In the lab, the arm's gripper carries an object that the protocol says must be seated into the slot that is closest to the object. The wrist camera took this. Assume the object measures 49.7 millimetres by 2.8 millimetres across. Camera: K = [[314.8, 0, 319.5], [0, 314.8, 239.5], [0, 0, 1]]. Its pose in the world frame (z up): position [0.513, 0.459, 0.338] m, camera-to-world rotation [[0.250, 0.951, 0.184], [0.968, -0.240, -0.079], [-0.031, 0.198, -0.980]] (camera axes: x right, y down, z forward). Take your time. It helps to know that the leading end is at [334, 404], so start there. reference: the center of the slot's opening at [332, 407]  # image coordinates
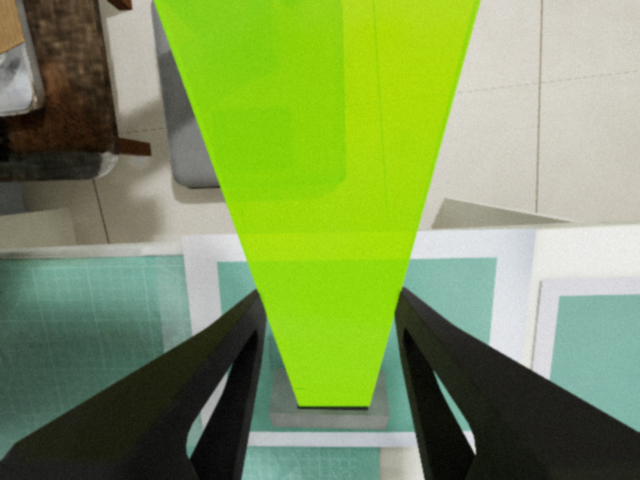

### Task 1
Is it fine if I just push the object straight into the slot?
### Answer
No. Swing the object's back end 6.5° to the far side, pivoting on its leading end. Move the object 1.1 mm left and 0.6 mm to the near side. Then slide it straight in.

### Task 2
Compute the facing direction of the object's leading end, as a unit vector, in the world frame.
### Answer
[0.78, -0.17, -0.61]

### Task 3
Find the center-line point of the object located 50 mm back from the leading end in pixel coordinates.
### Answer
[333, 381]

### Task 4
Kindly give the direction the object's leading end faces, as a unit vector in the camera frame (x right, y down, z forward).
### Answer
[0.05, 0.66, 0.75]

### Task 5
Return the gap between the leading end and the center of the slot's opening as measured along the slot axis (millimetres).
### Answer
3.4 mm

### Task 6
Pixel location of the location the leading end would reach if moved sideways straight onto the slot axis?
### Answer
[332, 405]

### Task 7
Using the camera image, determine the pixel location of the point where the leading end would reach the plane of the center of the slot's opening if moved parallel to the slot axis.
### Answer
[334, 406]

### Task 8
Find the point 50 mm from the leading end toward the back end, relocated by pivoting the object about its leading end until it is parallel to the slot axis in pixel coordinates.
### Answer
[334, 371]
